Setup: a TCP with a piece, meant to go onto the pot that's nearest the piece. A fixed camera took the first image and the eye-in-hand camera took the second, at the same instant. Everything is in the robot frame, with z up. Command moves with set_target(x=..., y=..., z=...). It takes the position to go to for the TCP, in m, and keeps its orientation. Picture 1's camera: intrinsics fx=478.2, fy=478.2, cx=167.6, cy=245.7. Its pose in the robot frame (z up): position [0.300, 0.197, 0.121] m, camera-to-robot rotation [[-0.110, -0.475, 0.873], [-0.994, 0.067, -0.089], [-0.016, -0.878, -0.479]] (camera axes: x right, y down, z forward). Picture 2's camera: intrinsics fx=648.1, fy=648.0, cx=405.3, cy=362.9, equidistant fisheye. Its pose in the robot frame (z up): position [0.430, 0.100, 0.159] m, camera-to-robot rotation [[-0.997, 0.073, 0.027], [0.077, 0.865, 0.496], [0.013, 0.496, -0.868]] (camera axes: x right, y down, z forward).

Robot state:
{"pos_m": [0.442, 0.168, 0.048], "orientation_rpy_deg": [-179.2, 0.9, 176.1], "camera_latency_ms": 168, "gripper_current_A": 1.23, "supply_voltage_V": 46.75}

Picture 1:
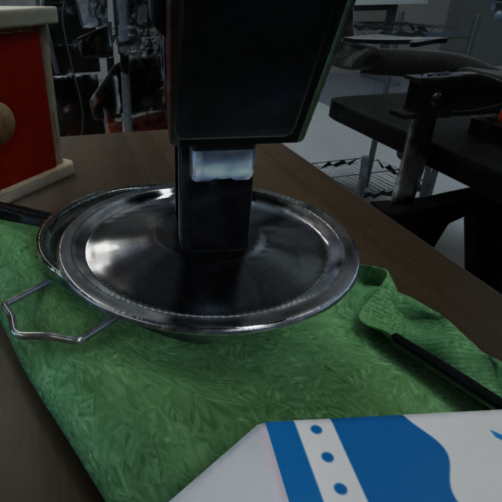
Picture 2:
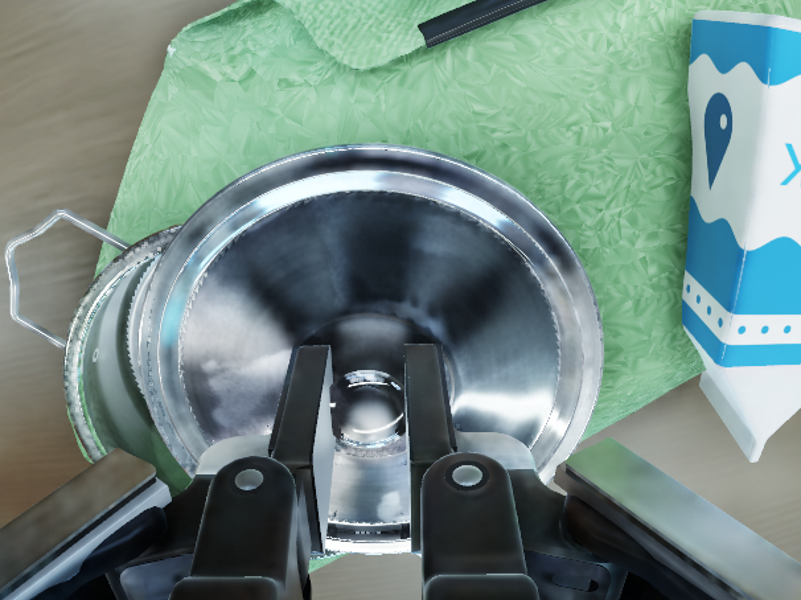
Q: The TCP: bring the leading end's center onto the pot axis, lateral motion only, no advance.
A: set_target(x=0.471, y=0.181, z=0.048)
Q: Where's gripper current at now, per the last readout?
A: 1.23 A
